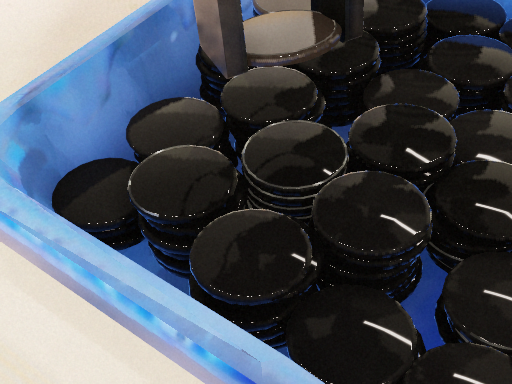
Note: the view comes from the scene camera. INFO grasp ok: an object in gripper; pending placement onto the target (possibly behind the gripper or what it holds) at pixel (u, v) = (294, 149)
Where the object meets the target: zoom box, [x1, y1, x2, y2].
[140, 0, 380, 240]
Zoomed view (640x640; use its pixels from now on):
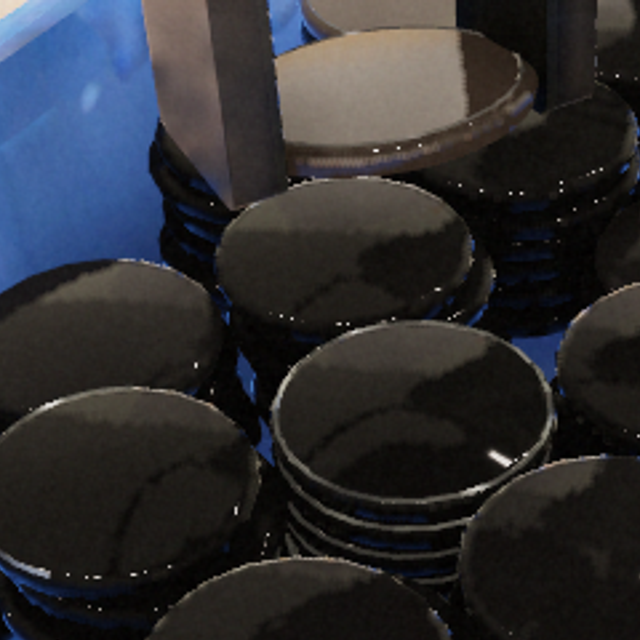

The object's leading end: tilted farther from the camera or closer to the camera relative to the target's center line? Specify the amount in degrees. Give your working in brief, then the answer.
If it were straight, the object would be seen about 58° from end-on
It's seen about 67° from end-on
Its top leans 67 - 58 = 9° farther from the camera, so its leading end points closer to the camera
=> 9° closer

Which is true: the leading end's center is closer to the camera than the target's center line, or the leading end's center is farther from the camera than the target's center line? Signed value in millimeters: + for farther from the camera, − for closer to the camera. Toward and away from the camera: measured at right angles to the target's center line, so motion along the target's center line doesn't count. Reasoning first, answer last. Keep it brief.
Leading end at (378, 110), target at (411, 398)
Gap along the axis ≈ 39.4 mm
Pushed straight on, it lands at (391, 374)
Its miss has a component of 25.4 px farther from the camera
Scale that way ≈ 5.0 px/mm
Offset = 25.4 / 5.0 = 5.1 mm
=> 5.1

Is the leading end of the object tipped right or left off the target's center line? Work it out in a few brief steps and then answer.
Leading end at (378, 110)
10 mm back along its center line: (367, 26)
If it were straight, that would be at (374, 32)
The difference has a component of 6.4 px left
At about 8.93 px/mm, that's 6.4 / 8.93 = 0.7 mm
Its top leans asin(0.7 / 10) = 4° that way, so its leading end points right
=> right

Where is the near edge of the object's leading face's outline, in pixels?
(378, 177)

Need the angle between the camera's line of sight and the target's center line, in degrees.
50

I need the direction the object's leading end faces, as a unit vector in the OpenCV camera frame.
[0.14, 0.82, 0.56]

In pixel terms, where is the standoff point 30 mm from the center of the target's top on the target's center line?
(403, 202)
